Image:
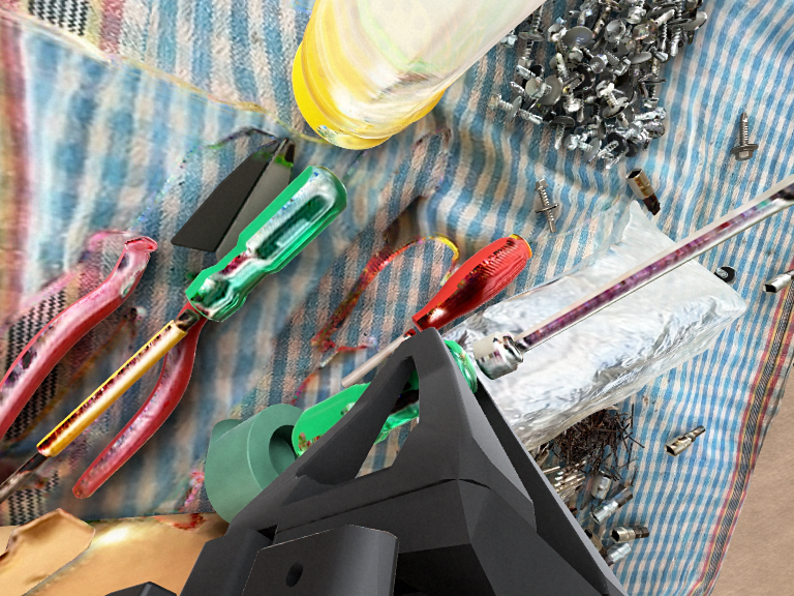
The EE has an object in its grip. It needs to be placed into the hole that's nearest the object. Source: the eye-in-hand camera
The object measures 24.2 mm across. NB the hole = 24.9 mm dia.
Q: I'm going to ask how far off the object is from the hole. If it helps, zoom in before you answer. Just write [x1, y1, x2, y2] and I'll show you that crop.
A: [180, 270, 440, 530]
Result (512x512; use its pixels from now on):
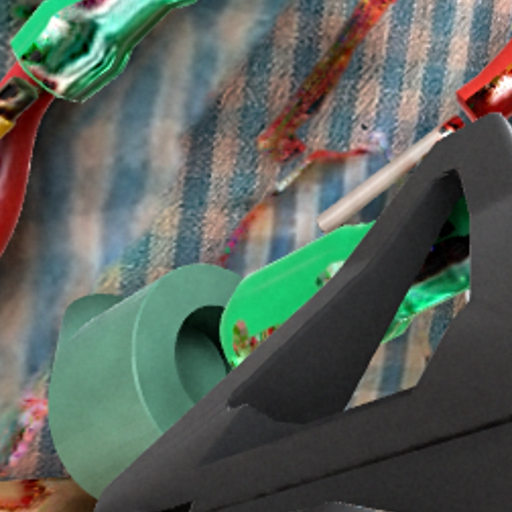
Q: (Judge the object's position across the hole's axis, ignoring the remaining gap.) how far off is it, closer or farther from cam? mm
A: closer, 6 mm
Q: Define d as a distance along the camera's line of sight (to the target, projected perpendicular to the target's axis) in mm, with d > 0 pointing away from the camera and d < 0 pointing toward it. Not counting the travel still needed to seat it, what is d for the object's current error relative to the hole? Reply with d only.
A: -6
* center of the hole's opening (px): (221, 359)
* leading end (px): (252, 341)
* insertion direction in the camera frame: [-0.77, 0.49, 0.41]
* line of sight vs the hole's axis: 43.7°
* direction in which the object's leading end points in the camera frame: [-0.75, 0.50, 0.43]
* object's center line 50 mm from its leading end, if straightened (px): (435, 246)
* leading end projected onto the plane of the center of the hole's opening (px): (202, 367)
